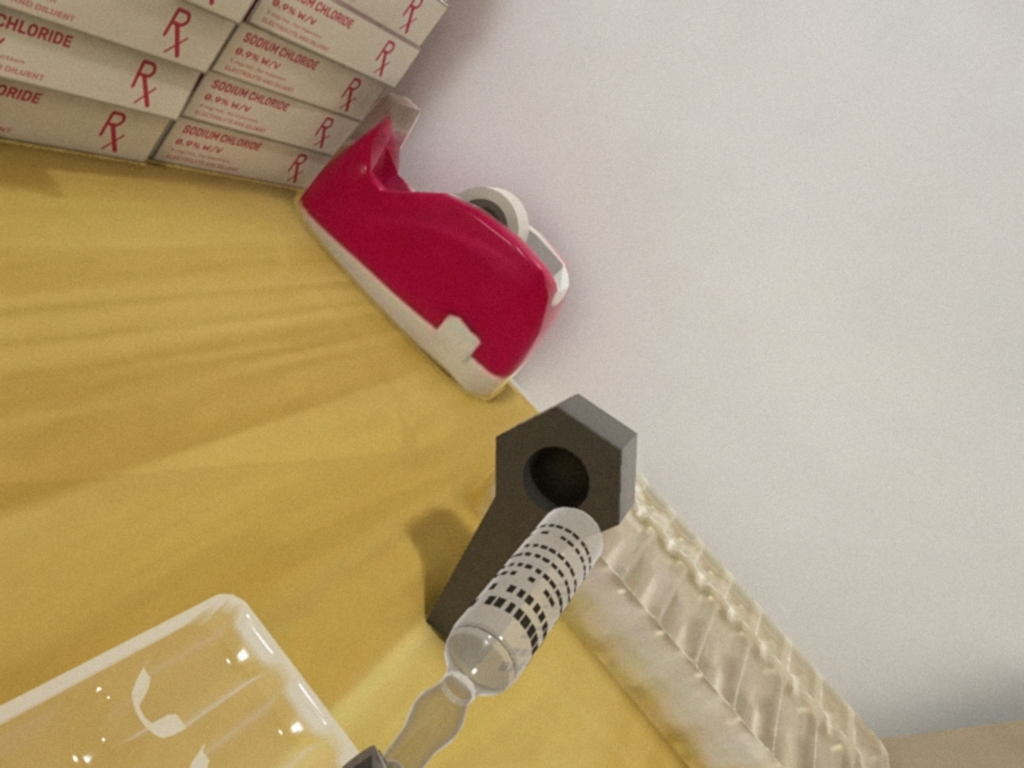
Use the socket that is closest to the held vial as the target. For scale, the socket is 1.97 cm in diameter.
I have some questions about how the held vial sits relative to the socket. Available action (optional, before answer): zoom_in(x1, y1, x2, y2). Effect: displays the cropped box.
zoom_in(400, 350, 760, 710)
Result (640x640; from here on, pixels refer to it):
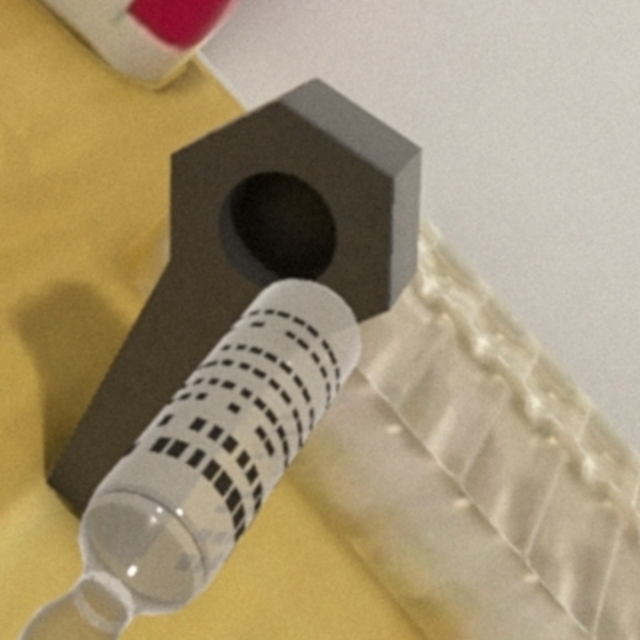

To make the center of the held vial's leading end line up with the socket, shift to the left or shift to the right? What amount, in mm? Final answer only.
left, 8 mm

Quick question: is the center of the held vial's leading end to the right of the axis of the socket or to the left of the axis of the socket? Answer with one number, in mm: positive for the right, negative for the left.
8

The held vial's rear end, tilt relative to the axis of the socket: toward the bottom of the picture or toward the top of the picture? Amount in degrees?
down, 13°

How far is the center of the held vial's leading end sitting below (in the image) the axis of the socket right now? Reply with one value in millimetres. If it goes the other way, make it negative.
12

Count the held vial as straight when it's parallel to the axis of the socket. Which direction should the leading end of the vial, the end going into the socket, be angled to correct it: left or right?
left

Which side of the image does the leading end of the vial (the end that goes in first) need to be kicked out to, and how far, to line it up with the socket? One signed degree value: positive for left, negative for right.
7°

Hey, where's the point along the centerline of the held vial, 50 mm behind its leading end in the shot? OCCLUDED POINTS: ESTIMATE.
(151, 537)

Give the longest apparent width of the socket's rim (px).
125 px

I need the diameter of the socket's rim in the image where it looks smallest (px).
113 px

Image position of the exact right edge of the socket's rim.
(336, 238)

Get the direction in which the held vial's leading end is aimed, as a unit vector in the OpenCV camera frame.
[0.46, -0.36, 0.81]

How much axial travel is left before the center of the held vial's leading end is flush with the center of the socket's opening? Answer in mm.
8 mm

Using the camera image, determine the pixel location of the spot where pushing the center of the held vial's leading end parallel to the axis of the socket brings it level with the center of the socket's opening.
(324, 309)

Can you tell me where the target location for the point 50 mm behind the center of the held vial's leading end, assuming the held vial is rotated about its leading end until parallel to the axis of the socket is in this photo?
(192, 468)

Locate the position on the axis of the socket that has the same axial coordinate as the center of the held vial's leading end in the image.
(260, 246)
